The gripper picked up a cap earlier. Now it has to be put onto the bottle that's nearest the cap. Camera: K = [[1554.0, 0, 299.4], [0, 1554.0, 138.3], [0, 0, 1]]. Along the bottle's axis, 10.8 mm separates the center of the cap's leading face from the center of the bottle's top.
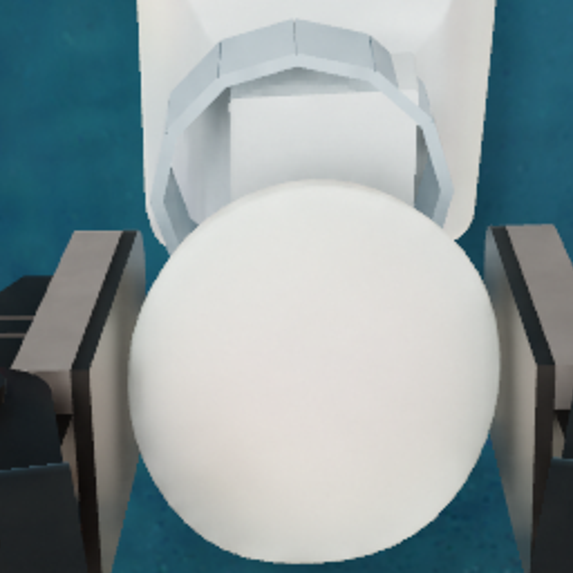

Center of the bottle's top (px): (303, 194)
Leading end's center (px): (312, 358)
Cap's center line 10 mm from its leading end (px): (313, 376)
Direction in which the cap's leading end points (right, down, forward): [0.00, -0.03, 1.00]
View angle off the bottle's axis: 25 deg
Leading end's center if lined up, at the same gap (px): (306, 241)
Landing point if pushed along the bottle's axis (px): (309, 306)
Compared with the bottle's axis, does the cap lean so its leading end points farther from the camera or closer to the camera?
Farther
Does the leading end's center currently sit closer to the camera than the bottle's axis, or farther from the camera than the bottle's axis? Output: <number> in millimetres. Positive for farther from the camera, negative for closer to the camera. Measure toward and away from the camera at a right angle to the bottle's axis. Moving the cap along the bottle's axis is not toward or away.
+14
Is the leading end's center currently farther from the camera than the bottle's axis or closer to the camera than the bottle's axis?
Farther
